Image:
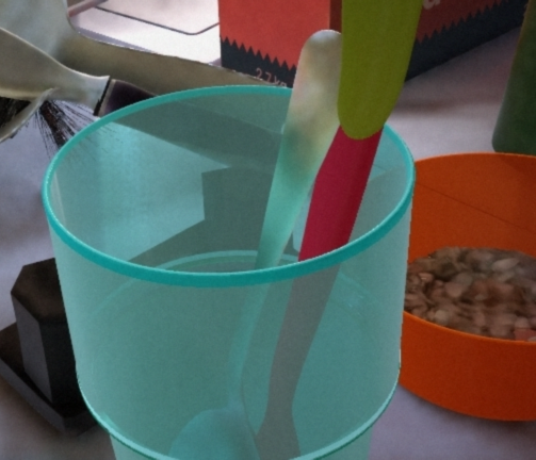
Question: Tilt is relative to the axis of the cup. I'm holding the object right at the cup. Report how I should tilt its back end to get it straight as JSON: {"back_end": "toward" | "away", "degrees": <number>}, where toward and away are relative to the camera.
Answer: {"back_end": "toward", "degrees": 9}

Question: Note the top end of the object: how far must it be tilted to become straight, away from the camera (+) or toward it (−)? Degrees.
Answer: -9°

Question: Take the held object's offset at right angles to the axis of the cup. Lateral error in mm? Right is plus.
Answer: 28.8 mm

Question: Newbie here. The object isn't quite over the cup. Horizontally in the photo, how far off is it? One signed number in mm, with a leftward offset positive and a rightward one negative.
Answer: -28.8 mm

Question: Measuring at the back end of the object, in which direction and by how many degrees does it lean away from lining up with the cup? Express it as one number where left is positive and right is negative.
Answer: -15°

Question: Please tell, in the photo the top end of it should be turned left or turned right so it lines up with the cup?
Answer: left
